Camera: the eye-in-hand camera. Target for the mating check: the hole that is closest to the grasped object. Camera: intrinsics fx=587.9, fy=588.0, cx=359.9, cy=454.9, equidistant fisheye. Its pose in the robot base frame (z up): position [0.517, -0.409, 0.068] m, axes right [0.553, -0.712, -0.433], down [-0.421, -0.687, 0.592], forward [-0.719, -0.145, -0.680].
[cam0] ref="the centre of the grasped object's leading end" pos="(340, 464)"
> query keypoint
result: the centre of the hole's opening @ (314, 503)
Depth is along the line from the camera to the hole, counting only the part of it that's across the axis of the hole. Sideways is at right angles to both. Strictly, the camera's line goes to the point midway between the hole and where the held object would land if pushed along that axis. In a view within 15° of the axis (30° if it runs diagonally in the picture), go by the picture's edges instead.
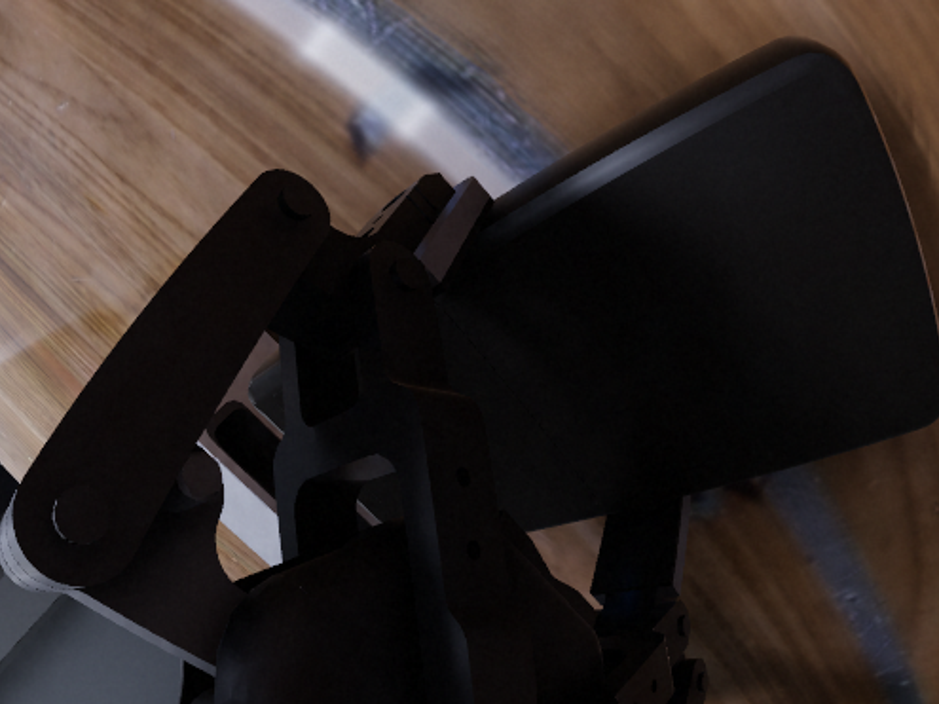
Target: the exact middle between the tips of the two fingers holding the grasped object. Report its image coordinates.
(573, 345)
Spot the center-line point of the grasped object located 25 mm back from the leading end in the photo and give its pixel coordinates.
(391, 444)
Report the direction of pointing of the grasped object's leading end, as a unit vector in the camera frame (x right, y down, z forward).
[-0.63, 0.25, 0.73]
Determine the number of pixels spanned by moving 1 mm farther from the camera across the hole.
2.2
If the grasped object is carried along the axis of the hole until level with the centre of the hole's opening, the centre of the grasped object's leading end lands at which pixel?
(307, 490)
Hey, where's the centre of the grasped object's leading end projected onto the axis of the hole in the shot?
(348, 478)
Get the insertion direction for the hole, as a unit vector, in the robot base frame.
[-1.00, 0.00, 0.00]
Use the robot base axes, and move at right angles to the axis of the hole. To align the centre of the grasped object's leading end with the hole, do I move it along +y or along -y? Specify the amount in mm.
4.8 mm -y
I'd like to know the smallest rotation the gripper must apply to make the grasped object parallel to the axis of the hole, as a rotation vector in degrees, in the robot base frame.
[0, 4, 10]
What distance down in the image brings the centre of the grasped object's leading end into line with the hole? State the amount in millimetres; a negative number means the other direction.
5.1
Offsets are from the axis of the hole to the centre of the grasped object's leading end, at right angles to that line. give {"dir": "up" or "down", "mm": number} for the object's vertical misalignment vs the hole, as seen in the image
{"dir": "up", "mm": 5.1}
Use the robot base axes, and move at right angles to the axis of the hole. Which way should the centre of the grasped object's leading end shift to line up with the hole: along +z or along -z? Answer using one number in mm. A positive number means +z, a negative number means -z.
2.0
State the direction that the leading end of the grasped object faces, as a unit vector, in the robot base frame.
[-0.98, 0.17, -0.08]
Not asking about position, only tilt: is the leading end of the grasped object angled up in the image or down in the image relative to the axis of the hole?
Up
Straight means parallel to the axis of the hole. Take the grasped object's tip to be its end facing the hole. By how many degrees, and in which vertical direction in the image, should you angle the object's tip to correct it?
10° down
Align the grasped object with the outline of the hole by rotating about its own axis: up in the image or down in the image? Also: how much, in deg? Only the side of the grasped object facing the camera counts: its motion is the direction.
8° up
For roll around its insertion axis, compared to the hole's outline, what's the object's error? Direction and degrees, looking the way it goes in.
Counterclockwise 8°
